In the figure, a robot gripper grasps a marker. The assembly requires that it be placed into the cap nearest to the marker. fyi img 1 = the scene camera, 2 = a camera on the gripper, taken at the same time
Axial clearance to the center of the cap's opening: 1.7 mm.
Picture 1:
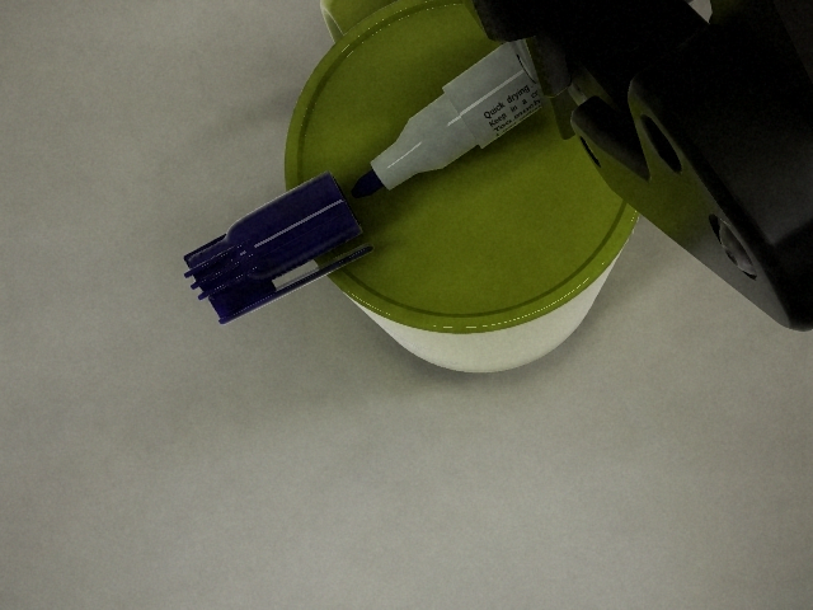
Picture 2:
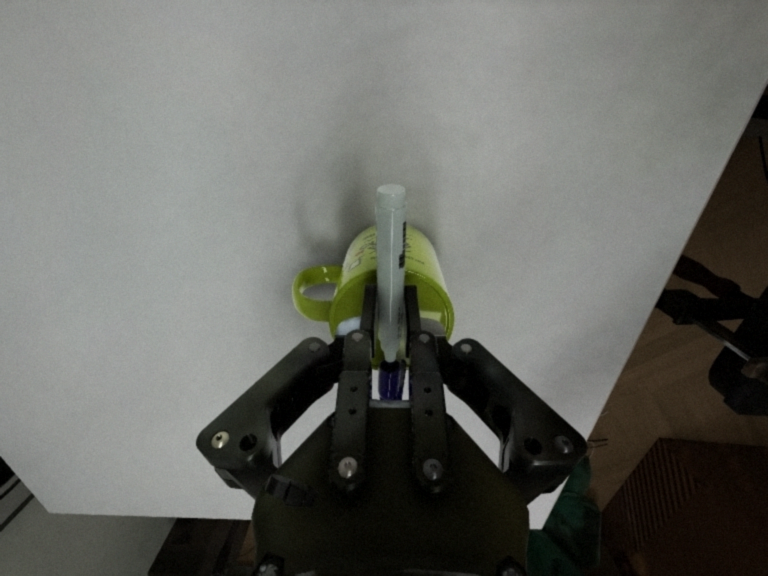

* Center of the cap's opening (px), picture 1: (346, 201)
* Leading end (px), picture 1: (352, 195)
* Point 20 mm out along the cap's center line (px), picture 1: (427, 157)
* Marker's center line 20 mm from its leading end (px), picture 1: (428, 142)
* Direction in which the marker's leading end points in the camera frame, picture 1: [-0.82, 0.54, 0.19]
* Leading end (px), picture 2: (390, 365)
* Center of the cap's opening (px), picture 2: (389, 365)
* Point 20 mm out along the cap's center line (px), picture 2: (391, 342)
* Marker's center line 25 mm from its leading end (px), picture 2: (390, 339)
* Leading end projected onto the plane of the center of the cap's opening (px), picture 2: (390, 367)
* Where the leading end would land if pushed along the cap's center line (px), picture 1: (345, 199)

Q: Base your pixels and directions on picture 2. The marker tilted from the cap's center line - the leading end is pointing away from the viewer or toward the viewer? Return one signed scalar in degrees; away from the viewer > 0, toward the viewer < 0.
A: 10

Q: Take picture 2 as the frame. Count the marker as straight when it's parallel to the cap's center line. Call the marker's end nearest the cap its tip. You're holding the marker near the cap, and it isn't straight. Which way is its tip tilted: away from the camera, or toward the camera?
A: away

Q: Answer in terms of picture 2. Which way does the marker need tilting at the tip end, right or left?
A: Left

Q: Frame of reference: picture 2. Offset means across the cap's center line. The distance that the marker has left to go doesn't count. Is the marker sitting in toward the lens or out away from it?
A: in

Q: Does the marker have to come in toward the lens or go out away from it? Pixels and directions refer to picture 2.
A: out

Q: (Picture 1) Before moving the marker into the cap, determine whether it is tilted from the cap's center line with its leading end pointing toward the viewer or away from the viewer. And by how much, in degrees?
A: 8 deg away
